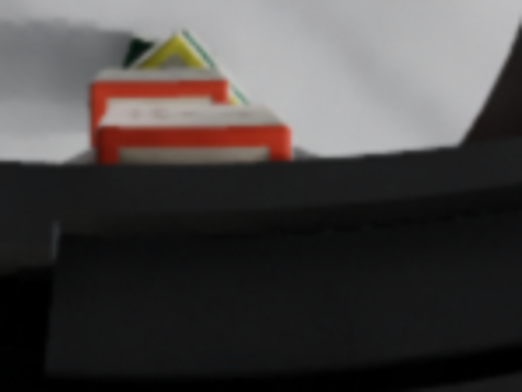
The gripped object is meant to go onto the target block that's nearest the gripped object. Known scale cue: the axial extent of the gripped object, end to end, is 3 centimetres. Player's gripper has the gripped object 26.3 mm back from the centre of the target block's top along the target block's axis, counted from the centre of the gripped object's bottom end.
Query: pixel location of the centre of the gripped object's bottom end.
[189, 180]
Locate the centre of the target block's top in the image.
[160, 148]
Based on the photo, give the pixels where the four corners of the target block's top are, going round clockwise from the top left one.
[88, 80], [231, 78], [232, 213], [90, 213]
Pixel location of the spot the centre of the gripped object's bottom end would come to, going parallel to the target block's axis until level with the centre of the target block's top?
[187, 155]
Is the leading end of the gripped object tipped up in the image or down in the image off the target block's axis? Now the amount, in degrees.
Can't tell exactly from this view: somewhere between 23° up and 11° down. A closer look or another angle would help.
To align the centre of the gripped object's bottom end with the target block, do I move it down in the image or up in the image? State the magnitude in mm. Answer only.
up, 1.7 mm
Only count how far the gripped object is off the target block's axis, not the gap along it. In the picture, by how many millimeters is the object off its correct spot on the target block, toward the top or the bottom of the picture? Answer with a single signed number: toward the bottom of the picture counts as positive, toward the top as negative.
+1.7 mm
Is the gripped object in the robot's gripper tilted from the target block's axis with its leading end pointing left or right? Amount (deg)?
Unclear from this view: somewhere between 25° left and 9° right. I'd look again from closer, or from another side.
